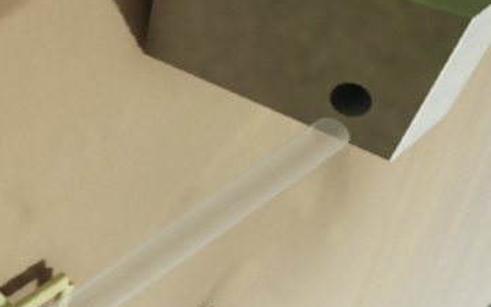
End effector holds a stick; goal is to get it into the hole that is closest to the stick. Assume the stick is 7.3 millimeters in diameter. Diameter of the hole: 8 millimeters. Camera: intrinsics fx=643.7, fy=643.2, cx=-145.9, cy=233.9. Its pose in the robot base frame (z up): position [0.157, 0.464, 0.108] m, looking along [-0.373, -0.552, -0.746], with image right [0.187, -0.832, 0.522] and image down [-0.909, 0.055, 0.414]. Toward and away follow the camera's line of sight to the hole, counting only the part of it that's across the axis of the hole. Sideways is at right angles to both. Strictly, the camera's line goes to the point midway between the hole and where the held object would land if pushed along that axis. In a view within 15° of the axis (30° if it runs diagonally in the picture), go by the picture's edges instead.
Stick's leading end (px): (330, 133)
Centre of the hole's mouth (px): (350, 100)
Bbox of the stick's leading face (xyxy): [312, 117, 349, 149]
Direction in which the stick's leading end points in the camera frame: [0.83, -0.51, 0.21]
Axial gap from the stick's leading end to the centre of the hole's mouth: 10.9 mm
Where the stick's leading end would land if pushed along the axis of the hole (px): (361, 108)
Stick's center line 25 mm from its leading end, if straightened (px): (253, 195)
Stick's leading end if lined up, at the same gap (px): (319, 124)

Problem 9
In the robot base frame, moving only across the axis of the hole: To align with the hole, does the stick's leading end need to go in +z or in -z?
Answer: -z

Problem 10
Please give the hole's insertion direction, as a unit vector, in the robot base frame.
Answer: [0.53, -0.85, 0.00]

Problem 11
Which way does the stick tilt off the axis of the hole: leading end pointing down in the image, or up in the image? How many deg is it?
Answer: Down, 3 deg

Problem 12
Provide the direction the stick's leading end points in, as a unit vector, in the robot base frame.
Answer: [0.54, -0.84, 0.07]

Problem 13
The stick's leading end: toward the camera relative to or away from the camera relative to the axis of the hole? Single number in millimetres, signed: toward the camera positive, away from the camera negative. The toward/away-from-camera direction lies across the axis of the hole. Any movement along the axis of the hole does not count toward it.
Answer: 0.1

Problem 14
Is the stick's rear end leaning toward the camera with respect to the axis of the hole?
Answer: No

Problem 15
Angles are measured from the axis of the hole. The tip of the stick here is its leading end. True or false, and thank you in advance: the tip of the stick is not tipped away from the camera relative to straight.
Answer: True
